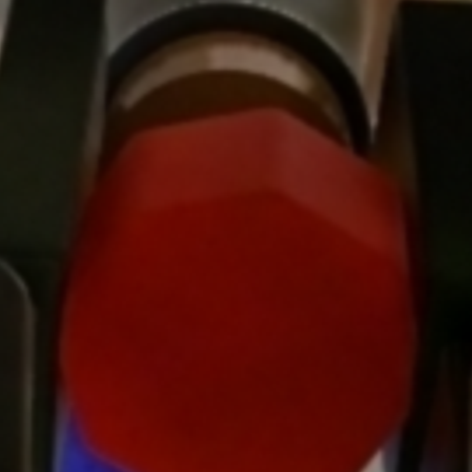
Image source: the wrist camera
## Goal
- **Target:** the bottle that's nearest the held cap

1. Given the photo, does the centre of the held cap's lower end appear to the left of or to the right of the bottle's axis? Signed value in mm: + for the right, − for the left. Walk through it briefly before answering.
Leading end at (240, 270), bottle at (225, 196)
Gap along the axis ≈ 13.3 mm
Pushed straight on, it lands at (236, 203)
Its miss has a component of 11.0 px to the right
Scale that way ≈ 13.15 px/mm
Offset = 11.0 / 13.15 = 0.8 mm
So: 0.8
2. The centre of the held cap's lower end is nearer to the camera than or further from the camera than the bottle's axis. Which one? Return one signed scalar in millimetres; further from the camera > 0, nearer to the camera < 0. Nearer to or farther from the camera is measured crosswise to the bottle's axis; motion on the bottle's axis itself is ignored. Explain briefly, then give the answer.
Leading end at (240, 270), bottle at (225, 196)
Gap along the axis ≈ 13.3 mm
Pushed straight on, it lands at (236, 203)
Its miss has a component of 7.9 px further from the camera
Scale that way ≈ 12.31 px/mm
Offset = 7.9 / 12.31 = 0.6 mm
So: 0.6
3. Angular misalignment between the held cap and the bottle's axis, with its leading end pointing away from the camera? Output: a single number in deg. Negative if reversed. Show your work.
Leading end at (240, 270)
10 mm back along its center line: (240, 337)
If it were straight, that would be at (244, 329)
The difference has a component of 8.6 px further from the camera
At about 14.14 px/mm, that's 8.6 / 14.14 = 0.6 mm
Its rear end leans asin(0.6 / 10) = 3° that way, so its leading end points nearer to the camera
So: -3
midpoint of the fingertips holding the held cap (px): (244, 93)
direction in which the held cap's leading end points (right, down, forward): [0.07, -0.41, 0.91]
